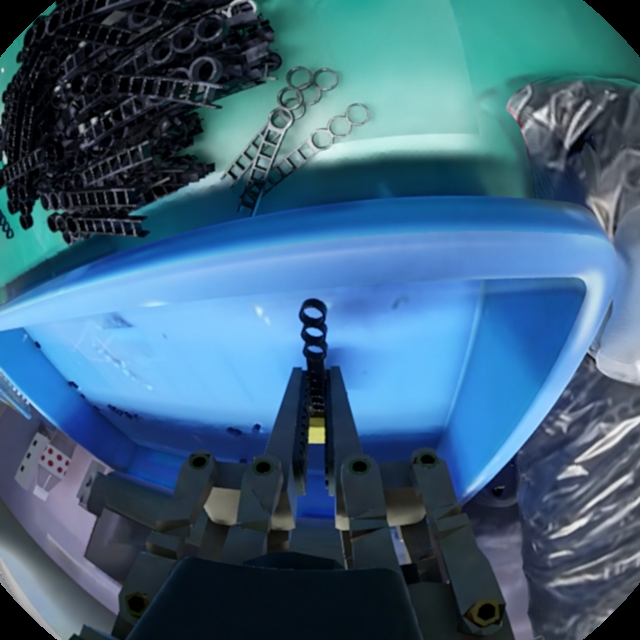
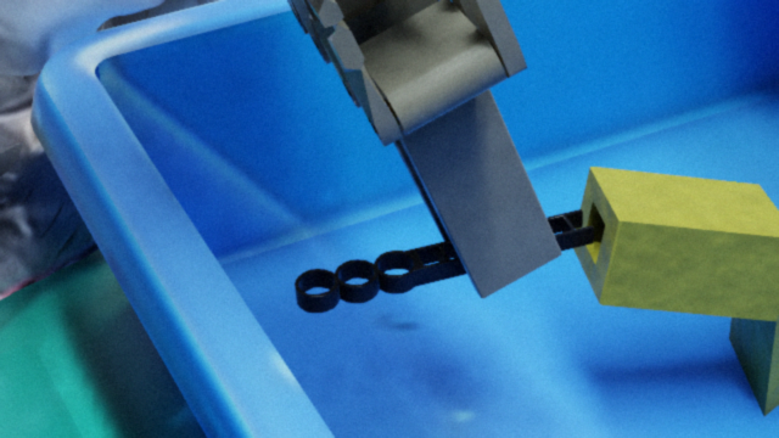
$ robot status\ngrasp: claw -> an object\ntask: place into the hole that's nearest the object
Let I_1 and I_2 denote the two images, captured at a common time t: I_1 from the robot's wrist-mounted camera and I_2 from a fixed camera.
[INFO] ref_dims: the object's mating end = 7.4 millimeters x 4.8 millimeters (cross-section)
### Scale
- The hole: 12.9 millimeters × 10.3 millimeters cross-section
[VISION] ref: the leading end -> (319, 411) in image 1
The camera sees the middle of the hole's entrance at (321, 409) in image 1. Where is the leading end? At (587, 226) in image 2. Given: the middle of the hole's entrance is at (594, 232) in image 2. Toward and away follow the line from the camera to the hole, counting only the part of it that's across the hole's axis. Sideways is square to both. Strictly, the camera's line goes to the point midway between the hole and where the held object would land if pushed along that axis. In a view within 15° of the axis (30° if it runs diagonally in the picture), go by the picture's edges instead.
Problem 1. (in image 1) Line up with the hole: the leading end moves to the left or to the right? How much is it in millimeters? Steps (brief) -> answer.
Leading end at (319, 411), hole at (321, 409)
Gap along the axis ≈ 2.6 mm
Pushed straight in, it lands at (318, 413)
Its miss has a component of 1.0 px to the left
Scale that way ≈ 1.9 px/mm
Offset = 1.0 / 1.9 = 0.5 mm
Answer: right, 0.5 mm
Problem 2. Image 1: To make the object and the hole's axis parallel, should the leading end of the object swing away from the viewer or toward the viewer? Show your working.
Leading end at (319, 411)
50 mm back along its center line: (314, 341)
If it were straight, that would be at (339, 371)
The difference has a component of 19.3 px away from the viewer
At about 2.34 px/mm, that's 19.3 / 2.34 = 8.2 mm
Its tail end leans asin(8.2 / 50) = 9° that way, so its leading end points toward the viewer
Answer: away
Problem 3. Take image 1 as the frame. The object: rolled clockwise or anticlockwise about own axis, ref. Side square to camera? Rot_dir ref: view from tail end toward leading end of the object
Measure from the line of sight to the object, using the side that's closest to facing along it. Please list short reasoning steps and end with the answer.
Across its leading end, its midline runs from (312, 410) to (326, 412)
Square to the camera, that would run from (312, 412) to (326, 411)
So it's rolled about 12° clockwise
Answer: clockwise
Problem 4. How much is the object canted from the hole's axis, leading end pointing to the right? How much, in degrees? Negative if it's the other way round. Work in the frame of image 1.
16
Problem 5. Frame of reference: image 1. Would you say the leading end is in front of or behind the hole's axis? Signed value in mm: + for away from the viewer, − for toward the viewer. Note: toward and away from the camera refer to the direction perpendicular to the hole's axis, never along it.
-2.8
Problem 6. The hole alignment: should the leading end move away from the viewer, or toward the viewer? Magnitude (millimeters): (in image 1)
away, 2.8 mm
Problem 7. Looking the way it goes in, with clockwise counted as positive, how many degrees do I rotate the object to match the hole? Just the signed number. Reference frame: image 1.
-11
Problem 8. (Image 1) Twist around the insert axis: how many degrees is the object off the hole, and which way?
11°, clockwise
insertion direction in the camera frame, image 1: [-0.15, 0.57, 0.81]
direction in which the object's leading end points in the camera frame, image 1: [0.03, 0.77, 0.63]
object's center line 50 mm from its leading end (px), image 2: (378, 276)
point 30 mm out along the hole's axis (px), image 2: (467, 220)
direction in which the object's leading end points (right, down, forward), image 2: [0.95, -0.22, 0.20]
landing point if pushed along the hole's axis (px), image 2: (598, 227)
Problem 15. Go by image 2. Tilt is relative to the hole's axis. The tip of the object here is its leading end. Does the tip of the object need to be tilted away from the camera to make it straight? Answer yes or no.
no
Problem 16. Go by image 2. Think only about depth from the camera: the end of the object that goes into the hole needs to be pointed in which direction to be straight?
Toward the camera
